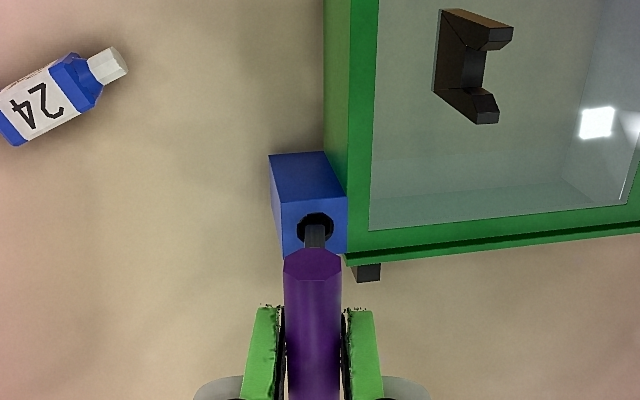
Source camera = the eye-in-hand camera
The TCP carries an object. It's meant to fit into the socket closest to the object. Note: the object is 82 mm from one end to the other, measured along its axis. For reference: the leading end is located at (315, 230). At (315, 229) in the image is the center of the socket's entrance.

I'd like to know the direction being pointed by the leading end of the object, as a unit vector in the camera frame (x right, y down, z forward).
[0.00, -0.46, 0.89]

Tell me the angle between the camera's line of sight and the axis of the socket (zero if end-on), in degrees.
32.8

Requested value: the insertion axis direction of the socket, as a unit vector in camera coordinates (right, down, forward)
[-0.19, -0.46, 0.87]

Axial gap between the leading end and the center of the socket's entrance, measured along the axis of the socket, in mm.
1 mm

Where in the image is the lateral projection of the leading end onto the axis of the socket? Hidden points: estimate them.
(315, 230)

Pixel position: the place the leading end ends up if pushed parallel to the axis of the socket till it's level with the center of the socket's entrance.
(314, 229)

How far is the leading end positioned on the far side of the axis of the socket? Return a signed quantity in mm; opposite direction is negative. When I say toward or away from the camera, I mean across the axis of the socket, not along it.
0

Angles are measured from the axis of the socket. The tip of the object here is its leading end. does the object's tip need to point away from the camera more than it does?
no

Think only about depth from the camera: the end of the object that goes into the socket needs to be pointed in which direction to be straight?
Toward the camera

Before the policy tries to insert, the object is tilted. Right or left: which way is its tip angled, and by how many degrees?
Right, 9.9 degrees

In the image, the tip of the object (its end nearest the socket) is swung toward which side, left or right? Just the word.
right
